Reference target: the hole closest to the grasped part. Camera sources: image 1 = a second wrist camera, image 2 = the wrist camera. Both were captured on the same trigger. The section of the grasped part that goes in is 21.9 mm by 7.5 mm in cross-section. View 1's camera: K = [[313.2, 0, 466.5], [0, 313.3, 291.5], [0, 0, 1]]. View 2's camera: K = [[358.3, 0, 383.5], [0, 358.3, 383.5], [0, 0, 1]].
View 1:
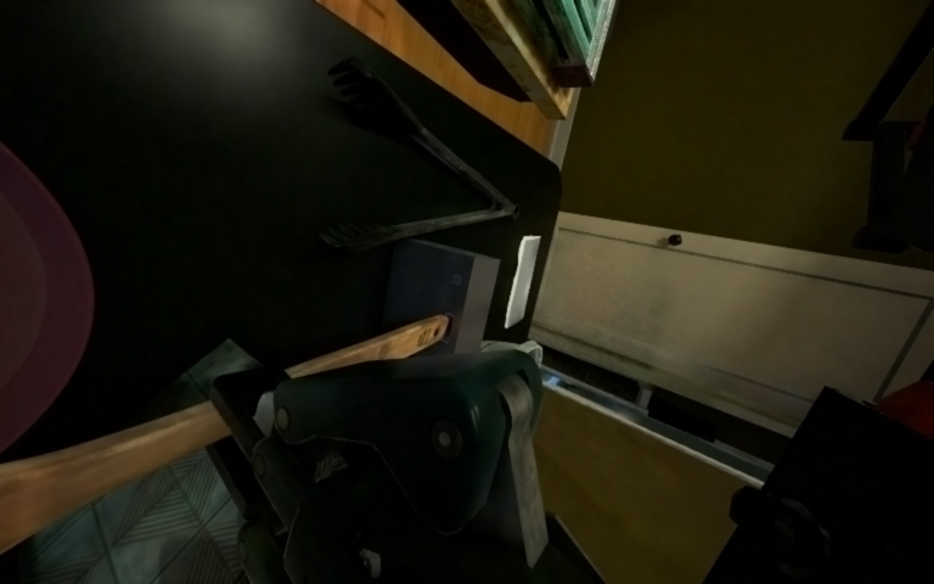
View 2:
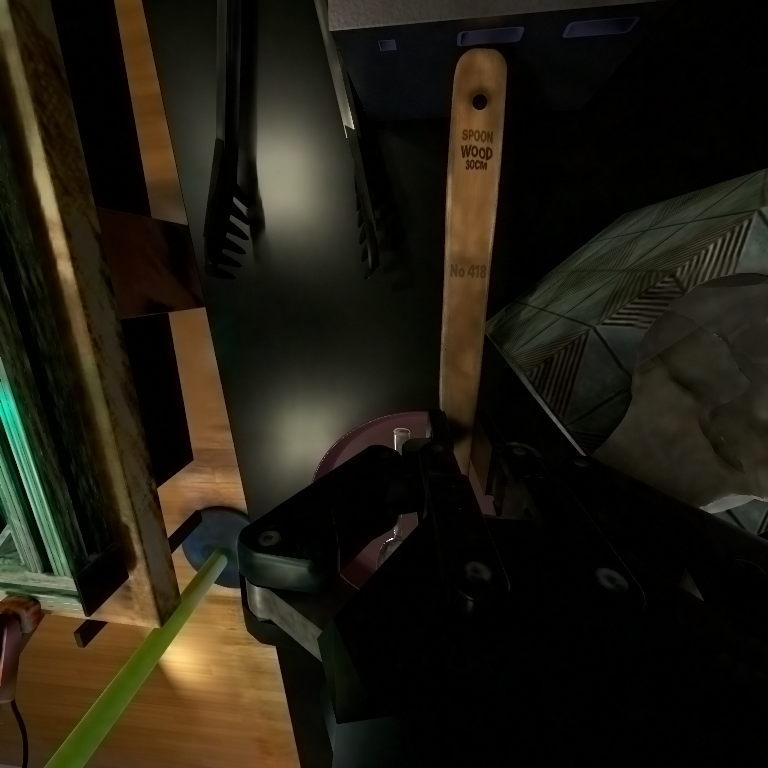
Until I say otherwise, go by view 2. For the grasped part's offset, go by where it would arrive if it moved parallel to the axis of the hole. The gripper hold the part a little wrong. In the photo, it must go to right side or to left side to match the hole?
Right side

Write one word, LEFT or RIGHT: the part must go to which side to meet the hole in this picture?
RIGHT

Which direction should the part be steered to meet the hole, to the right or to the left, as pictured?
It should be steered to the right.

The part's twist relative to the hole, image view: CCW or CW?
CW

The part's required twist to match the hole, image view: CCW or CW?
CCW

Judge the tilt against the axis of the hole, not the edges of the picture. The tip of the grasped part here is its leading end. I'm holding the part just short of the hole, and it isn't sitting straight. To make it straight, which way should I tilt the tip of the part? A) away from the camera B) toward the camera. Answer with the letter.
B

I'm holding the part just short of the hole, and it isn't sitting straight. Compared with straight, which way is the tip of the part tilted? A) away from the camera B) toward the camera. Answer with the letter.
A

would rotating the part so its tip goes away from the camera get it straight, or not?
no
